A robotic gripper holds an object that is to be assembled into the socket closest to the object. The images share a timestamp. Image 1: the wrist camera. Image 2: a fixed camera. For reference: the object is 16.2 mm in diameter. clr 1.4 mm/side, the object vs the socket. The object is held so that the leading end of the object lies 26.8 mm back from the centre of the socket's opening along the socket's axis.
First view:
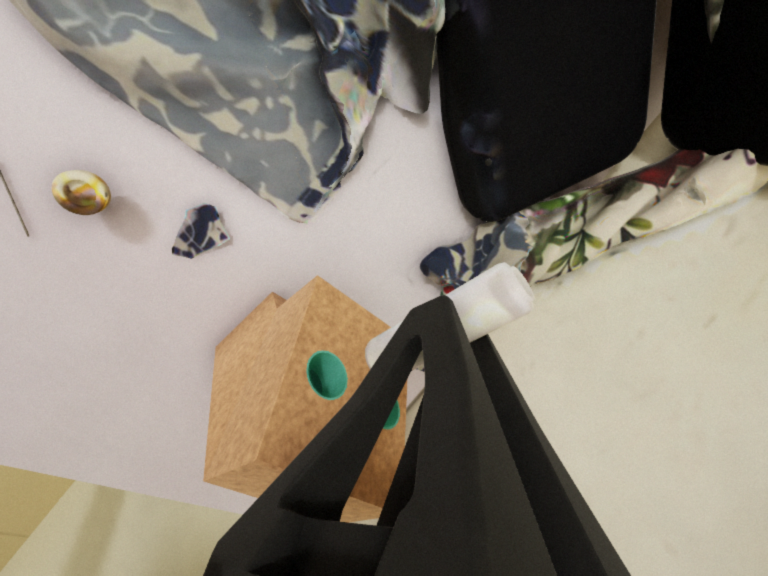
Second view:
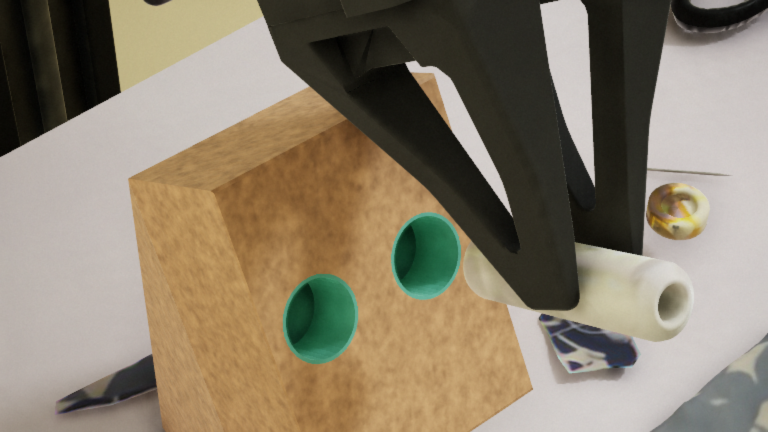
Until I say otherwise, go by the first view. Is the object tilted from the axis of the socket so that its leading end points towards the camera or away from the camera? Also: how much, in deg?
2.0° towards
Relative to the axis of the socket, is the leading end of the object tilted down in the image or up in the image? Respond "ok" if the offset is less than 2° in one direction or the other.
ok
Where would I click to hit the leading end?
x=377, y=361
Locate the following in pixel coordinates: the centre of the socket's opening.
x=327, y=374
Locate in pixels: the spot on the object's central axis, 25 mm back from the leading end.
x=430, y=333
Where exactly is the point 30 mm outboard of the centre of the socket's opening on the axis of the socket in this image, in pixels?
x=378, y=347
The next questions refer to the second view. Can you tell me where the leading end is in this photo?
x=485, y=261
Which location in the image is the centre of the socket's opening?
x=426, y=256
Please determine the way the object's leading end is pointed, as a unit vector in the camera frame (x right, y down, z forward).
[-0.59, -0.13, 0.80]
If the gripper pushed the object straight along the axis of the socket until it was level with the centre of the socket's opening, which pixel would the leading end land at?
x=412, y=248
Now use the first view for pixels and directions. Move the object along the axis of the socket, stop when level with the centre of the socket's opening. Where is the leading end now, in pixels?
x=332, y=385
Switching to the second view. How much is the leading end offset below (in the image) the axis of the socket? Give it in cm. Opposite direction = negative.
-0.11
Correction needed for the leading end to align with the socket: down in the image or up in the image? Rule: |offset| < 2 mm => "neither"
neither
